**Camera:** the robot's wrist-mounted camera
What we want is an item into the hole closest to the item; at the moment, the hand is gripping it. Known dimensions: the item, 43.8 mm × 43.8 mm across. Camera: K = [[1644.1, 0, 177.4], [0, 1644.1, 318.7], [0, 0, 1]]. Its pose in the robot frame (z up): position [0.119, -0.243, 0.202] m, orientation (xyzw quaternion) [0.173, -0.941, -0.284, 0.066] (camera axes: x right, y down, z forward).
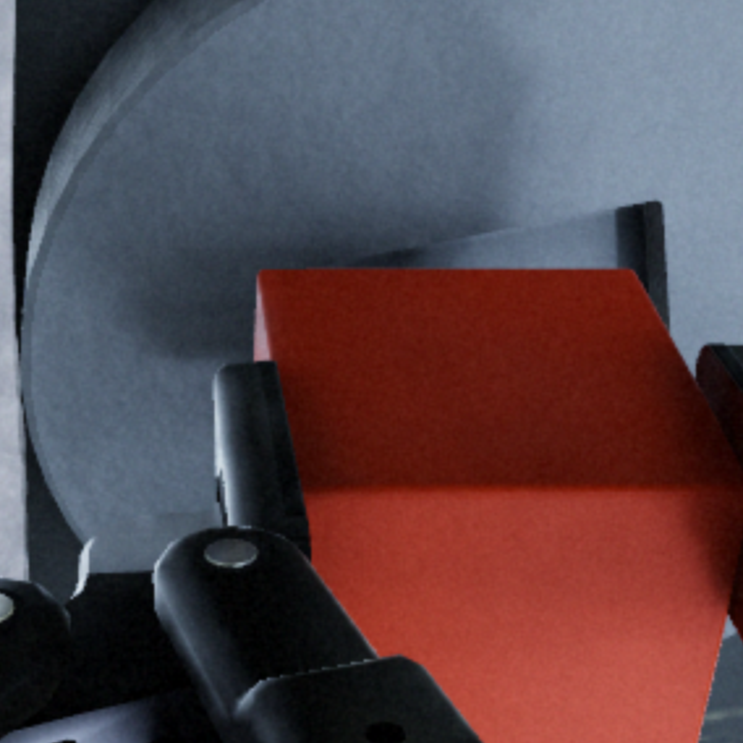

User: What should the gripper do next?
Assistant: Swing the item's back end 4° away from the camera, pivoting on its leading end. Twist it 13° counterclockwise, as seen from its back end. Move the item 10.8 mm right and 13.1 mm away from the camera. Then push it straight in.

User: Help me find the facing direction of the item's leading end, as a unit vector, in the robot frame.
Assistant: [-0.02, 0.06, -1.00]

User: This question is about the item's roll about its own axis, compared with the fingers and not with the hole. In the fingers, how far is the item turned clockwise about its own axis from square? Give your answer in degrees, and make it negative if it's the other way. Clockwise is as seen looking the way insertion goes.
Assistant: 2

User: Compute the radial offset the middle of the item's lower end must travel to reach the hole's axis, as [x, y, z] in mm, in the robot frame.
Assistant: [-16.7, 3.2, 0.0]

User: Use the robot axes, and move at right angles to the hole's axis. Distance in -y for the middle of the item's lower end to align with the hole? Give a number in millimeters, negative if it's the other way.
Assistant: -3.2

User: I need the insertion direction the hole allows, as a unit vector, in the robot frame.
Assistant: [0.00, 0.00, -1.00]

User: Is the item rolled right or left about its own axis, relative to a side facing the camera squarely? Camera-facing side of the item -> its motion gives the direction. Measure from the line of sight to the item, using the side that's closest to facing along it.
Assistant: Right

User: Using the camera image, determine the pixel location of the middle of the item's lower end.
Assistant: [429, 423]

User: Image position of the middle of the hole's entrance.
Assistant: [503, 372]

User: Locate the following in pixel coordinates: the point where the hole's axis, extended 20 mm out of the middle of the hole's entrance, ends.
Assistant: [533, 465]

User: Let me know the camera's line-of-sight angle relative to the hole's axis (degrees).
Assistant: 38

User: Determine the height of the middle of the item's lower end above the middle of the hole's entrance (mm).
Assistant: 22.8

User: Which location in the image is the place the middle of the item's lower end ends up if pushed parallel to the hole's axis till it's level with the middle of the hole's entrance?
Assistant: [403, 319]

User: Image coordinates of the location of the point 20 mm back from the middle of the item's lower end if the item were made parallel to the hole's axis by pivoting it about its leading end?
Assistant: [456, 532]
